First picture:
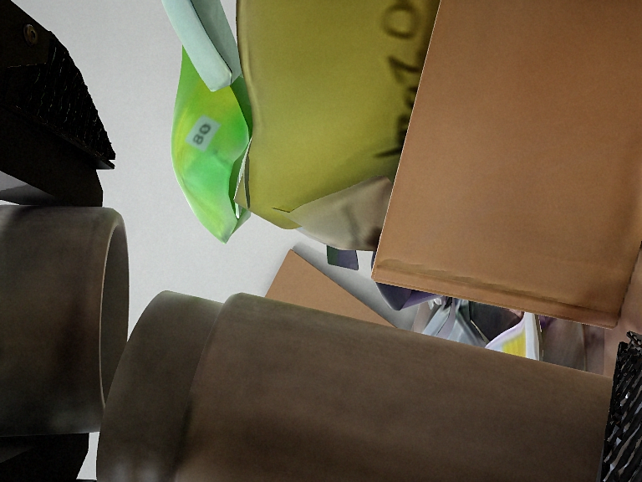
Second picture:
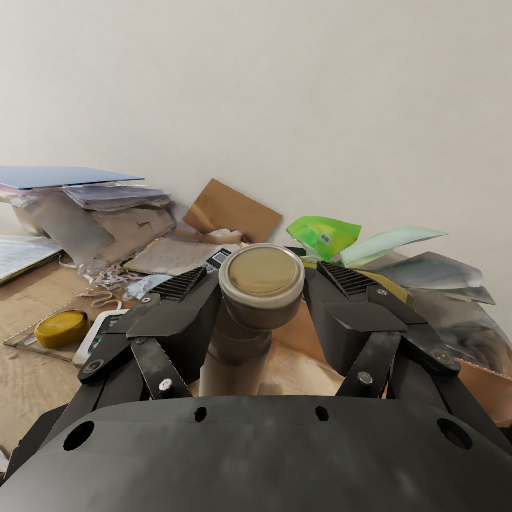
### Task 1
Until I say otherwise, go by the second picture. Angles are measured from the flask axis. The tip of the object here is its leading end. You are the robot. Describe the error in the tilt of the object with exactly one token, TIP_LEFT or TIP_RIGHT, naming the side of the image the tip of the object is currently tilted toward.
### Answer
TIP_RIGHT
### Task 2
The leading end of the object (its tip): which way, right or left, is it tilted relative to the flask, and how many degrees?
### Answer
Right, 11.0°
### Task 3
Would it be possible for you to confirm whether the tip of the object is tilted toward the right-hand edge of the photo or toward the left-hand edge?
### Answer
It is tilted toward the right-hand edge.
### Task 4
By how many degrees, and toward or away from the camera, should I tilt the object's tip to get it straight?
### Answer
13.5 degrees, toward the camera.
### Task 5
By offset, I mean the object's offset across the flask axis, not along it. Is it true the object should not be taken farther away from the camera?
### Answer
Yes
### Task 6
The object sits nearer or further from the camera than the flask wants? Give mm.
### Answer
Further, 10.2 mm.
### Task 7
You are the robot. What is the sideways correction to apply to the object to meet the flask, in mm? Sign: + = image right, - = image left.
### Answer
-15.6 mm
